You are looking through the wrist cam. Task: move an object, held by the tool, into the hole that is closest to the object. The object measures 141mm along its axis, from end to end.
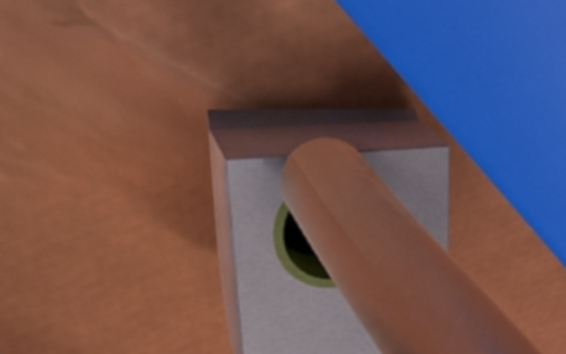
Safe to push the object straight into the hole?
Not yet. Swing the object's back end 3 deg toward the top of the picture, pivoting on its leading end. Shift the object 2.8 mm to the right and 15.3 mm toward the bottom of the picture. Then guide it straight in.
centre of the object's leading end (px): (321, 176)
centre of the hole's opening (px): (336, 230)
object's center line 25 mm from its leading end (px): (354, 219)
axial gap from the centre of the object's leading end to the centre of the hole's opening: 6.6 mm
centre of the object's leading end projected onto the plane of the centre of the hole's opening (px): (314, 168)
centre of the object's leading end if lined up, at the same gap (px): (343, 240)
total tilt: 3 deg
